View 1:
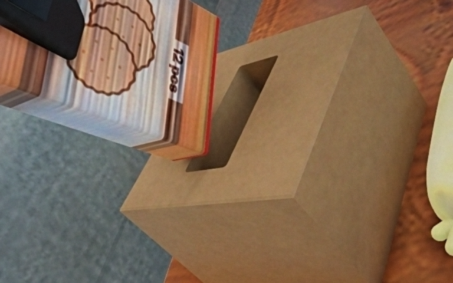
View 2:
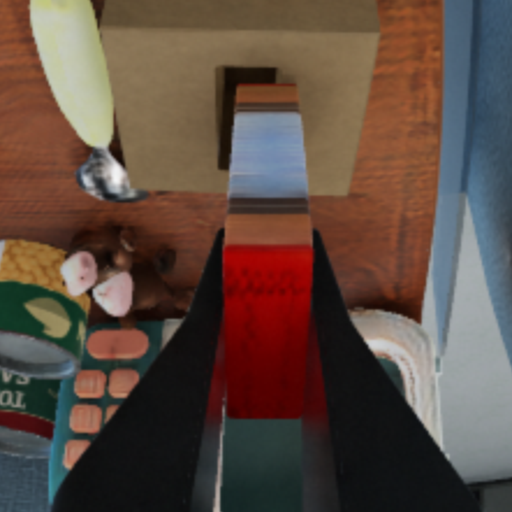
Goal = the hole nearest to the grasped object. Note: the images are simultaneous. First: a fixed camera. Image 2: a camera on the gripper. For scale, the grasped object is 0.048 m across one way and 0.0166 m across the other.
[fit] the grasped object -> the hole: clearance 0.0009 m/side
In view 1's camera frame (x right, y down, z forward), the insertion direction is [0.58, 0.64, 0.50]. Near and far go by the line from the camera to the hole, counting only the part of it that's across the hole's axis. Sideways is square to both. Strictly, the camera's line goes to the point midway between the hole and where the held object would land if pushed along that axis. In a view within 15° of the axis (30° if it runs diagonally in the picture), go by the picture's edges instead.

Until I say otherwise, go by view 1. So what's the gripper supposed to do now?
Swing the grasped object's back end 19 degrees right and 16 degrees away from the camera, pivoting on its leading end. Move the grasped object 4.0 mm right and 4.4 mm towards the camera. Then push it straight in.
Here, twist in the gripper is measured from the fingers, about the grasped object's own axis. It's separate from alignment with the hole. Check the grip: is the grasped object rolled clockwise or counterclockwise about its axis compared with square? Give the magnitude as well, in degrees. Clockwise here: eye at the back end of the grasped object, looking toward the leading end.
Counterclockwise, 1 degree
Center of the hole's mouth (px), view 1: [233, 111]
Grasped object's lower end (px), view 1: [197, 89]
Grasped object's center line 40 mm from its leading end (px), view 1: [95, 42]
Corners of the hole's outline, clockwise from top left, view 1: [239, 66], [279, 54], [225, 167], [184, 172]
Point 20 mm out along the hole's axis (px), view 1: [196, 69]
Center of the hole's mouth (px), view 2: [247, 123]
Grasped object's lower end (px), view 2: [266, 159]
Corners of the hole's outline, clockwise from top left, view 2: [214, 65], [282, 67], [275, 172], [217, 170]
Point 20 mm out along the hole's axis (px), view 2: [245, 179]
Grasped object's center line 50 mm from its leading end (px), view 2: [266, 268]
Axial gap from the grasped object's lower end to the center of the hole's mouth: 12.9 mm
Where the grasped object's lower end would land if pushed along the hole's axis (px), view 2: [267, 123]
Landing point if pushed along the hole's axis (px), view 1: [220, 114]
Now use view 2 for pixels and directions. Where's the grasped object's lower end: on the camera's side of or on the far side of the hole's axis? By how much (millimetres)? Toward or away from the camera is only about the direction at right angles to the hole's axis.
Camera's side, 0.2 mm
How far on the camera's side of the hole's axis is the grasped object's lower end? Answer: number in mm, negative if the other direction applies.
0.2
